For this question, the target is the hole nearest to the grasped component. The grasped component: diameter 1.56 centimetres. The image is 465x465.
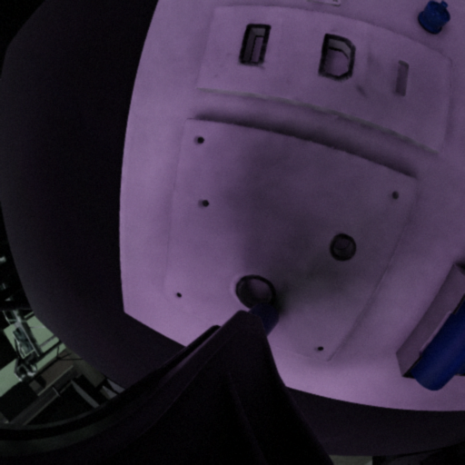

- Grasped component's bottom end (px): (265, 315)
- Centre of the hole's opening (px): (255, 293)
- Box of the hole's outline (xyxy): [240, 279, 271, 306]
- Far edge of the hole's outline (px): (251, 305)
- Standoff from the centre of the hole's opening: 3 mm
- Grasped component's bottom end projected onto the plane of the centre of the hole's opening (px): (266, 312)
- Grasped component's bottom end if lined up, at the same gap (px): (254, 296)
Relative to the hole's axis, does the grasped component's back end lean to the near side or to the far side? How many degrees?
Near side, 7.9 deg
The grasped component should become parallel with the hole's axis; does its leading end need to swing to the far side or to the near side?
Near side
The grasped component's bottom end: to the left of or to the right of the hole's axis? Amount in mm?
Right, 9 mm
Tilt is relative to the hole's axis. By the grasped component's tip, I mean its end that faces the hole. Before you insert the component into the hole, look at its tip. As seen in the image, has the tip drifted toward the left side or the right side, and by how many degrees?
The right side, 13.1 degrees
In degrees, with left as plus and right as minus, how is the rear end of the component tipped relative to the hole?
+13.1°
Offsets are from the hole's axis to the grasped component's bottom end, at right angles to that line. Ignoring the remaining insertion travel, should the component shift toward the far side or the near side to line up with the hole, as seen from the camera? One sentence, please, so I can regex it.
It should shift toward the near side.
